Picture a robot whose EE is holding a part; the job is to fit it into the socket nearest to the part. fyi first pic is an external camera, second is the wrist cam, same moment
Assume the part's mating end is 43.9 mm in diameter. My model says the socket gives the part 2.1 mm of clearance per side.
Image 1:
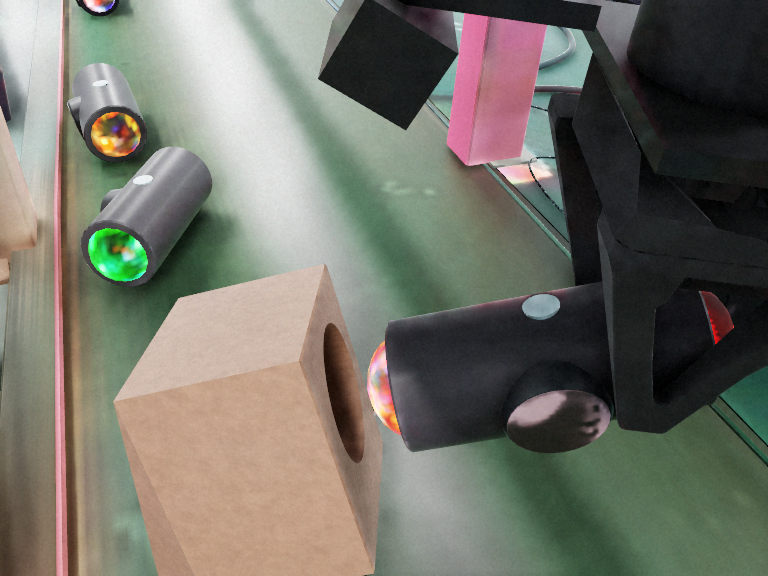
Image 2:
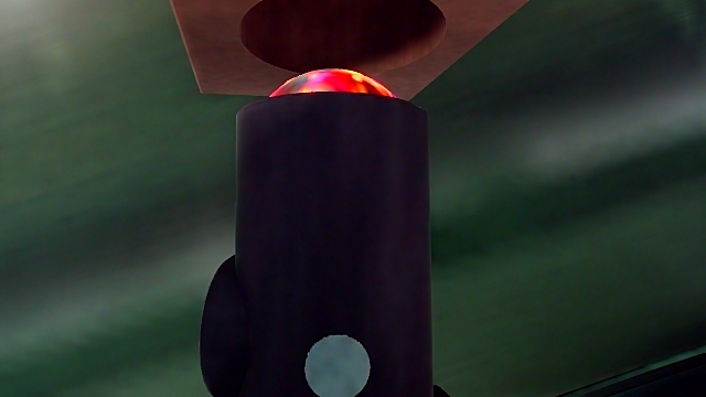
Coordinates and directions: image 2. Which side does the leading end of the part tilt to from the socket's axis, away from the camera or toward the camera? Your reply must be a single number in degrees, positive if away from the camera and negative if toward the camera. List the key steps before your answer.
If it were straight, the part would be seen about 69° from end-on
It's seen about 71° from end-on
Its rear end leans 71 - 69 = 2° away from the camera, so its leading end points toward the camera
So: -2
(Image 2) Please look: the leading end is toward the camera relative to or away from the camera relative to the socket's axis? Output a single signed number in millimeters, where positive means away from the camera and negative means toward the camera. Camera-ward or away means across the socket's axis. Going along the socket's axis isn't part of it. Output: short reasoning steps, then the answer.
Image 2: leading end at (333, 74), socket at (343, 39)
Image 1: leading end at (369, 391), socket at (345, 392)
Let g be the gap along the axis, d the offset away from image 2's camera, and s the offset to the right in image 2
s ≈ -2.7 mm
In image 2 it looks 7.7 mm out along the axis: 0.91 g + 0.42 d + 0.01 s = 7.7
In image 1 it looks 1.4 mm across the axis (down is positive): 0.74 d - 0.67 s = 1.4
Solving: g = 8.7 mm, d = -0.6 mm
So: -0.6
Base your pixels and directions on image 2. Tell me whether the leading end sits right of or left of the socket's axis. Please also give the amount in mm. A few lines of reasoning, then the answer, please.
Leading end at (333, 74), socket at (343, 39)
Gap along the axis ≈ 8.8 mm
Pushed straight in, it lands at (332, 38)
Its miss has a component of 11.5 px left
Scale that way ≈ 4.2 px/mm
Offset = 11.5 / 4.2 = 2.7 mm
So: left, 2.7 mm
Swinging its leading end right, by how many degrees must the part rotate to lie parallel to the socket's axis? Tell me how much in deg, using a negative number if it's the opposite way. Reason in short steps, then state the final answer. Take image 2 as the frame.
Leading end at (333, 74)
50 mm back along its center line: (334, 288)
If it were straight, that would be at (339, 289)
The difference has a component of 5.7 px left
At about 4.39 px/mm, that's 5.7 / 4.39 = 1.3 mm
Its rear end leans asin(1.3 / 50) = 1° that way, so its leading end points right
So: -1
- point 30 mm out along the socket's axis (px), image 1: (431, 374)
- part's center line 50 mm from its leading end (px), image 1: (518, 365)
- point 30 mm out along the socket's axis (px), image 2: (347, 164)
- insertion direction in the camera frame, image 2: [-0.03, -1.00, 0.08]
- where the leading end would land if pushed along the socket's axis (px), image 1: (344, 396)
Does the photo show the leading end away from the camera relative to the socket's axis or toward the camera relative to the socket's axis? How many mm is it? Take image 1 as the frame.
toward, 2.4 mm
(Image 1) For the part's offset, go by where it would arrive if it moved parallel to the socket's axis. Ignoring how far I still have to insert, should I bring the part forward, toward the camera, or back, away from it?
I should bring it back.
